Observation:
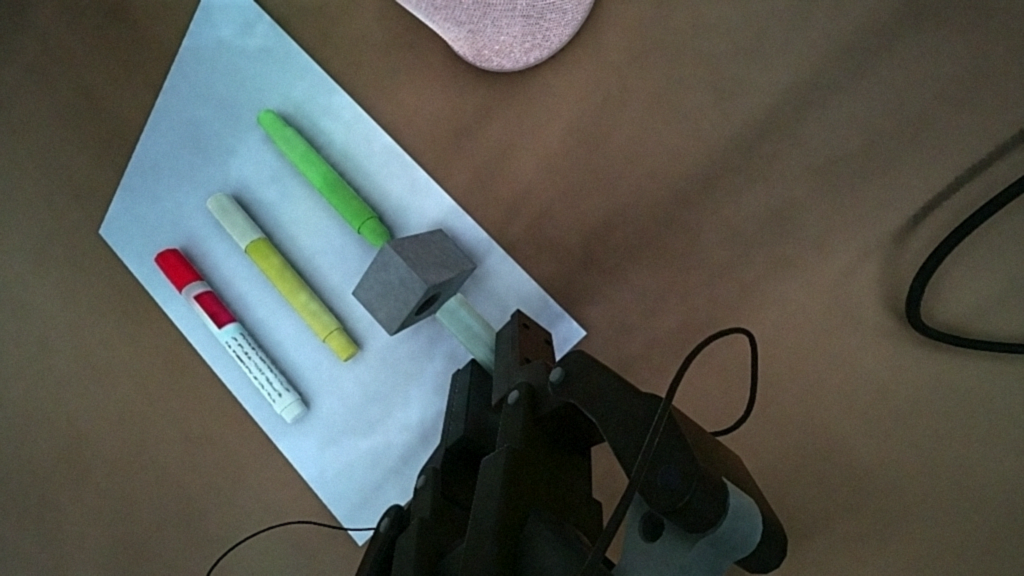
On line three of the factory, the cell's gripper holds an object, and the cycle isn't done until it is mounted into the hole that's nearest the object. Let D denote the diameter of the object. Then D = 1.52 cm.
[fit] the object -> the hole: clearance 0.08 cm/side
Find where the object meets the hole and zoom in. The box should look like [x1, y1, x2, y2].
[410, 240, 540, 370]
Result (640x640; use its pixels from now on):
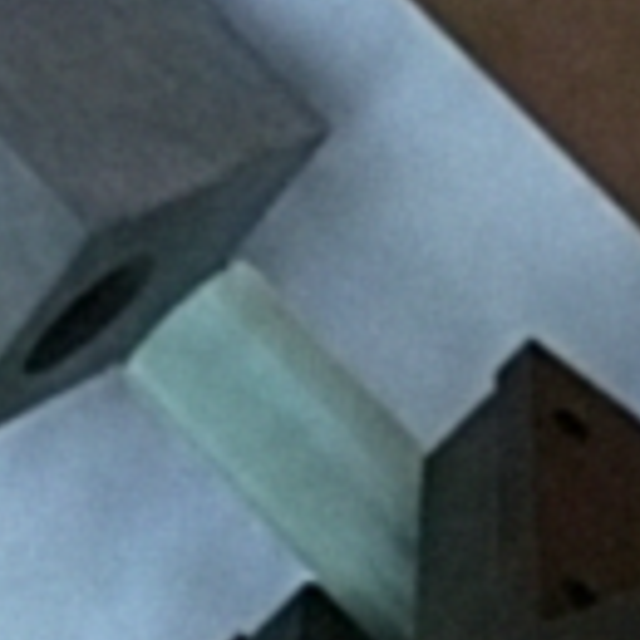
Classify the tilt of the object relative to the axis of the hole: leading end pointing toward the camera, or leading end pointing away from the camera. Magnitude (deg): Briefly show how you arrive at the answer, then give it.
If it were straight, the object would be seen about 79° from end-on
It's seen about 81° from end-on
Its tail end leans 81 - 79 = 2° away from the camera, so its leading end points toward the camera
Final answer: 2 degrees toward
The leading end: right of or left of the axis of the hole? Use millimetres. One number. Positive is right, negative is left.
6.0
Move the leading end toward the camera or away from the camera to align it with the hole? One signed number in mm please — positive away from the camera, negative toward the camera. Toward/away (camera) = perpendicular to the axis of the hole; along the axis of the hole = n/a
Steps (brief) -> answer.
Leading end at (184, 319), hole at (91, 314)
Gap along the axis ≈ 8.5 mm
Pushed straight in, it lands at (122, 253)
Its miss has a component of 24.4 px toward the camera
Scale that way ≈ 2.52 px/mm
Offset = 24.4 / 2.52 = 9.7 mm
Final answer: 9.7
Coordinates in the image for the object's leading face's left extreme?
(122, 377)
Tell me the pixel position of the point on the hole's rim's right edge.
(156, 254)
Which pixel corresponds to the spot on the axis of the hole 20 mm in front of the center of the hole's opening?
(233, 465)
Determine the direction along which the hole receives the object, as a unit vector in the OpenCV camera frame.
[-0.70, -0.71, 0.12]
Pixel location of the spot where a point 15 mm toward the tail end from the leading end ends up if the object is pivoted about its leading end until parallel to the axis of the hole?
(297, 438)
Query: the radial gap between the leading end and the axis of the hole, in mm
11.4
